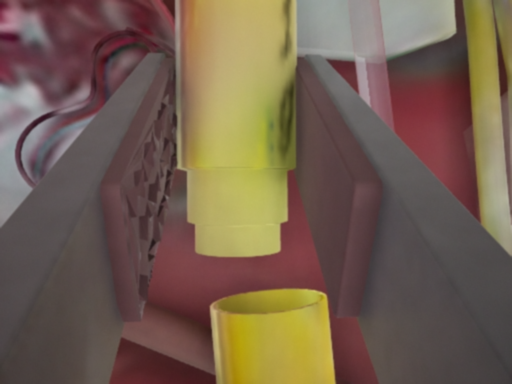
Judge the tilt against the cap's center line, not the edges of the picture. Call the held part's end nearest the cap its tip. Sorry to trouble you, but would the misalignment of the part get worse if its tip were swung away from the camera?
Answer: Yes
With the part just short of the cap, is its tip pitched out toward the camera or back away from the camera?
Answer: Back away from the camera
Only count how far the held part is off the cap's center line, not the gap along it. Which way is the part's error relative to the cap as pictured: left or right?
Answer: Left
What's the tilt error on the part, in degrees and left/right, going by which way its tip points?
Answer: 5° left
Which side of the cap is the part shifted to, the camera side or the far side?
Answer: The camera side, 2 mm.
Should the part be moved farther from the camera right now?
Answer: Yes
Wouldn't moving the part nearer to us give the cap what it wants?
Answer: No
